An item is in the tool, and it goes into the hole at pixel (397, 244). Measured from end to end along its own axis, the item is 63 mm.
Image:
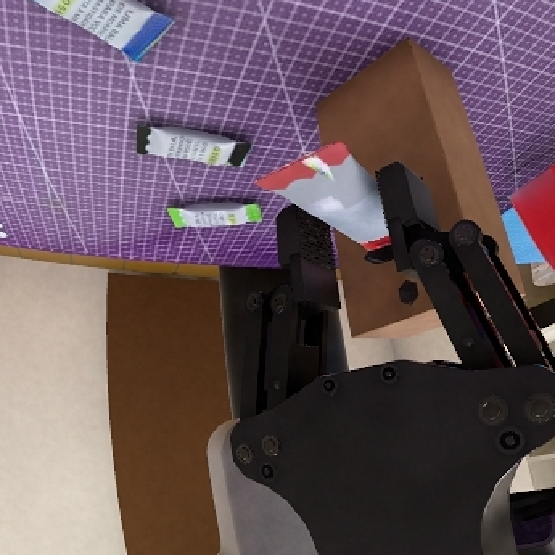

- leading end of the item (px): x=401, y=238
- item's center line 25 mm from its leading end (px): x=367, y=214
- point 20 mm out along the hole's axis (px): x=362, y=234
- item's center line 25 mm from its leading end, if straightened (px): x=353, y=225
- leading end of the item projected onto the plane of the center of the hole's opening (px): x=414, y=242
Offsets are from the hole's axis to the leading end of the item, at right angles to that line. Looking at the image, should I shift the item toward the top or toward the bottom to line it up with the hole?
Shift it toward the bottom of the image.
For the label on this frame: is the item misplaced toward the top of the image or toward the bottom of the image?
Top
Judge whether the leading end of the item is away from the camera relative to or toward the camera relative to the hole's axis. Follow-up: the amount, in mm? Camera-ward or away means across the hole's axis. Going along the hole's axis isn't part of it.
7.3 mm toward
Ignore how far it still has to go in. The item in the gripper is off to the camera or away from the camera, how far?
To the camera, 7.3 mm.
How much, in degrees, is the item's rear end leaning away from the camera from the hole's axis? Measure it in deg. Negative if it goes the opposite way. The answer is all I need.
-8.5
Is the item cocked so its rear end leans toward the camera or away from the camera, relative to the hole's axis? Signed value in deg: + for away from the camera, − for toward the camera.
-8.5
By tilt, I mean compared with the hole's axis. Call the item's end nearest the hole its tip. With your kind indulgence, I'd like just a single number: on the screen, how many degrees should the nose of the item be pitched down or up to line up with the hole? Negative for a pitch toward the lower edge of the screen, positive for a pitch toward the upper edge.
+10.4°
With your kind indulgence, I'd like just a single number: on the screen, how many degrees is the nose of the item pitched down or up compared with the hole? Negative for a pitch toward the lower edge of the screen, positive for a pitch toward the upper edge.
-10.4°
